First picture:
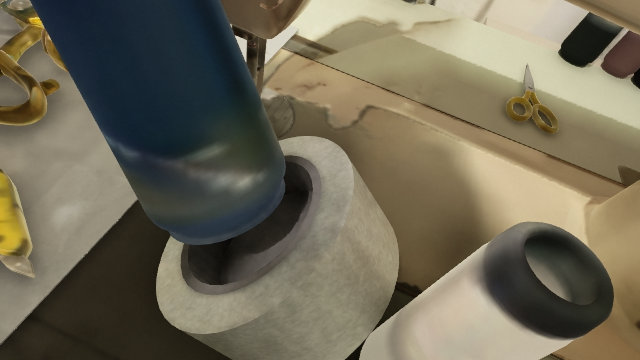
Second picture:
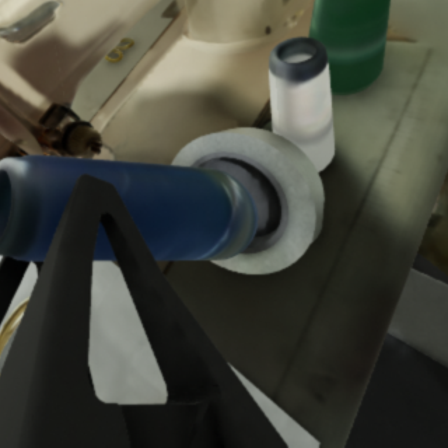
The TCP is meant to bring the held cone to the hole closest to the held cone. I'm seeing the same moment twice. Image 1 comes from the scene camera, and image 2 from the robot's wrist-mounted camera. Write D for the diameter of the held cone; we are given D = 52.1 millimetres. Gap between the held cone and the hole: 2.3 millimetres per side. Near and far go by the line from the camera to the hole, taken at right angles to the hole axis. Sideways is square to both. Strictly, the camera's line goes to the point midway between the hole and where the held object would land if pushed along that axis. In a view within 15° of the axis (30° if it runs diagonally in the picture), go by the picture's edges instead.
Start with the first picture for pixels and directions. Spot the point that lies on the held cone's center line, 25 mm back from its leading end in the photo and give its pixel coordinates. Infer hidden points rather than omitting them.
[200, 144]
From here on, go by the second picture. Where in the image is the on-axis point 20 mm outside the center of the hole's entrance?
[217, 210]
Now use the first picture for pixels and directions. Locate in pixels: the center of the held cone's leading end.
[227, 201]
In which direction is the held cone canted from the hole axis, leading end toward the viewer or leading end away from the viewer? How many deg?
3 degrees away
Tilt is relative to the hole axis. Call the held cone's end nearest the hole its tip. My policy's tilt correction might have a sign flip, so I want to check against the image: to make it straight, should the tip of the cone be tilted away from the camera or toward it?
The tip should be tilted toward the camera.
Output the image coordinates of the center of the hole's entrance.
[247, 216]
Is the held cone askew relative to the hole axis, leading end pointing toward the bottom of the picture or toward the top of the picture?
down
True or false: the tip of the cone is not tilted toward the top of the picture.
True
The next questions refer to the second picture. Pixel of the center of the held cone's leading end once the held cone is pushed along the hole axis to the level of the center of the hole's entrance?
[223, 209]
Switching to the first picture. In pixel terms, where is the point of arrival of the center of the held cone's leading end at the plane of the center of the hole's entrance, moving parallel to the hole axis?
[238, 212]
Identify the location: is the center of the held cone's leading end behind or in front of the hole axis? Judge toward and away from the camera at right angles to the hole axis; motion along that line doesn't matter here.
behind
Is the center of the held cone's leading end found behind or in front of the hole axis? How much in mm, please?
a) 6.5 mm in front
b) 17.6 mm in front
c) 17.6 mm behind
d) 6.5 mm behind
d
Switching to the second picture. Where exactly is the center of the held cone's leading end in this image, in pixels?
[219, 212]
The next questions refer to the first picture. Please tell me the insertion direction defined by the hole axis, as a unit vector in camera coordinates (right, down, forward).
[0.48, 0.65, 0.59]
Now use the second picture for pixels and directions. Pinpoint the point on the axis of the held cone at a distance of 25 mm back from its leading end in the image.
[196, 211]
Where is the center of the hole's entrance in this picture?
[229, 202]
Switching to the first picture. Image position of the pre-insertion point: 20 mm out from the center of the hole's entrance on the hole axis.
[213, 182]
